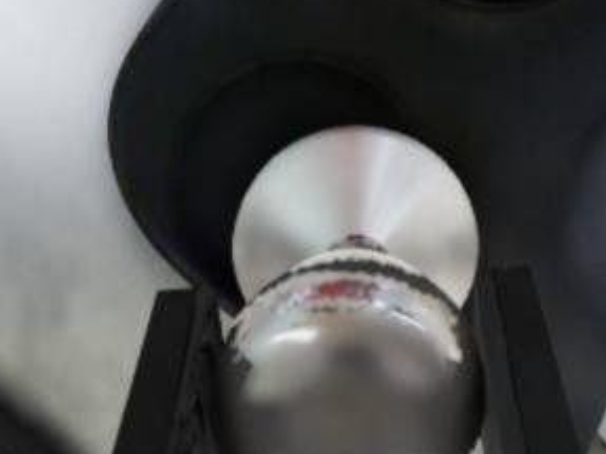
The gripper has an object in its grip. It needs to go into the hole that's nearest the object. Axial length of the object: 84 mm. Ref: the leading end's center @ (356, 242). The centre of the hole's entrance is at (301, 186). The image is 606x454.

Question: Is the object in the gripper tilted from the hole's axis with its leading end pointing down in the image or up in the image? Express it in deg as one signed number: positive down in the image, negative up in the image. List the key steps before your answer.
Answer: Leading end at (356, 242)
50 mm back along its center line: (353, 329)
If it were straight, that would be at (352, 310)
The difference has a component of 18.4 px down in the image
At about 5.28 px/mm, that's 18.4 / 5.28 = 3.5 mm
Its back end leans asin(3.5 / 50) = 4° that way, so its leading end points up in the image
Final answer: -4
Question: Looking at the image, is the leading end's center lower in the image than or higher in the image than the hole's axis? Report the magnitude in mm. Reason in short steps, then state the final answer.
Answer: Leading end at (356, 242), hole at (301, 186)
Gap along the axis ≈ 11.2 mm
Pushed straight in, it lands at (357, 231)
Its miss has a component of 46.6 px down in the image
Scale that way ≈ 3.88 px/mm
Offset = 46.6 / 3.88 = 12.0 mm
Final answer: 12.0 mm lower
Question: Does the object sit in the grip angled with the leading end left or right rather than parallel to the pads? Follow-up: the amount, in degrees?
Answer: 1° left
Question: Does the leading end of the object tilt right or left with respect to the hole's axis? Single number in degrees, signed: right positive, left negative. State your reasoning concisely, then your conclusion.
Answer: Leading end at (356, 242)
50 mm back along its center line: (353, 329)
If it were straight, that would be at (352, 310)
The difference has a component of 0.6 px right
At about 5.42 px/mm, that's 0.6 / 5.42 = 0.1 mm
Its back end leans asin(0.1 / 50) = 0° that way
Final answer: 0
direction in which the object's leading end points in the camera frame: [-0.06, -0.15, 0.99]
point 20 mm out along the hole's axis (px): (294, 202)
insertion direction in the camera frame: [-0.06, -0.08, 1.00]
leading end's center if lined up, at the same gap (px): (297, 194)
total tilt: 4°
